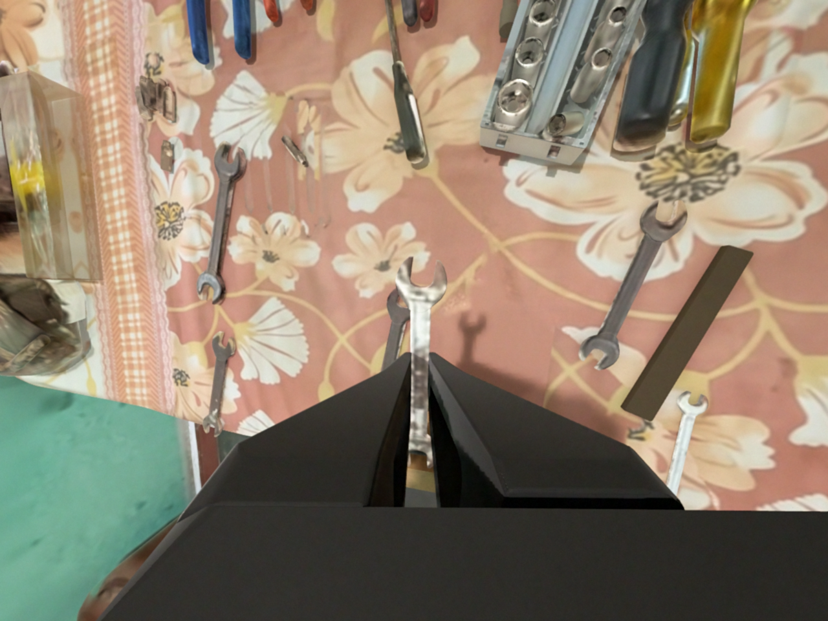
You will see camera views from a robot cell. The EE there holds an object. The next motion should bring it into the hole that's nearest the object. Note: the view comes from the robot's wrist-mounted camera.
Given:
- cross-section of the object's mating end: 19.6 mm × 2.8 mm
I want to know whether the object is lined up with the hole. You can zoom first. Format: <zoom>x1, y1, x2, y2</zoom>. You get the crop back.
<zoom>300, 330, 540, 570</zoom>
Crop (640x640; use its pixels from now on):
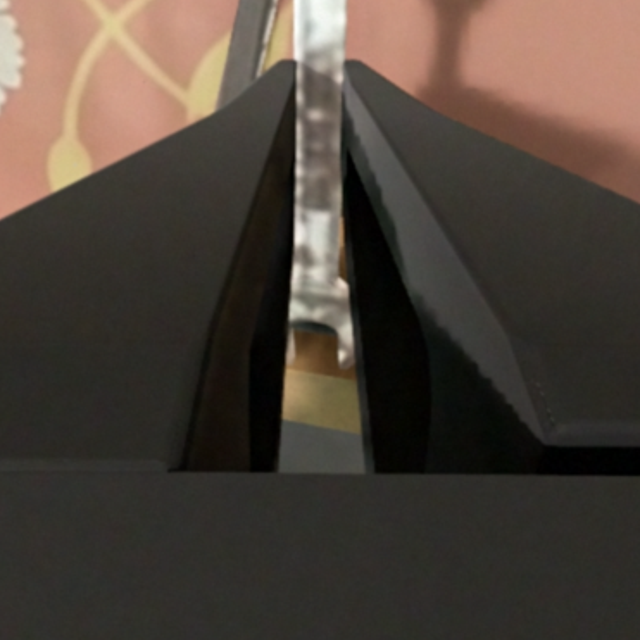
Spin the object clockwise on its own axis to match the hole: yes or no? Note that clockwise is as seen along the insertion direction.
Yes
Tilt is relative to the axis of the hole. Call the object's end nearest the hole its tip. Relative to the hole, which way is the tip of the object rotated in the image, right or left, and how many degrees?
Left, 8 degrees
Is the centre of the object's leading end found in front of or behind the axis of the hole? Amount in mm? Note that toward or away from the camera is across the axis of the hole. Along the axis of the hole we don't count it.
12 mm in front
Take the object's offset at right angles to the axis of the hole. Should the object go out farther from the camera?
Yes
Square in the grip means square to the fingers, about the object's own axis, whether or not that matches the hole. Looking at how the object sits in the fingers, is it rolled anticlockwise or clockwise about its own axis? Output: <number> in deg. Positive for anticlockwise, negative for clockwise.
-6
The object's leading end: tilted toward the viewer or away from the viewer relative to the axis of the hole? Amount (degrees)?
9° toward
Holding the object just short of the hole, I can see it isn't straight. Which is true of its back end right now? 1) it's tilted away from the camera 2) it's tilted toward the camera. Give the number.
1
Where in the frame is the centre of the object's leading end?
(314, 361)
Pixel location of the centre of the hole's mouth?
(312, 311)
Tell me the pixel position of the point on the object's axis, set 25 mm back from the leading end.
(317, 256)
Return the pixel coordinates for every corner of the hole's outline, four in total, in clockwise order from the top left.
(260, 286), (374, 303), (369, 339), (250, 319)
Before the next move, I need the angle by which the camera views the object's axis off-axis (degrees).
38
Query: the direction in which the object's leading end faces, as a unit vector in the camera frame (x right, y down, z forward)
[-0.02, 0.94, 0.34]
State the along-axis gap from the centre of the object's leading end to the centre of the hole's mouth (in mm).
4
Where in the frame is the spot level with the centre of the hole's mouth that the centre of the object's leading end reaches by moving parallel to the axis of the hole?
(316, 372)
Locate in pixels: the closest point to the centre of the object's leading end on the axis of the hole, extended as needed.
(310, 301)
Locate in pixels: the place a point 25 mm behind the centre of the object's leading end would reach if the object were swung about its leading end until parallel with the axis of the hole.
(301, 279)
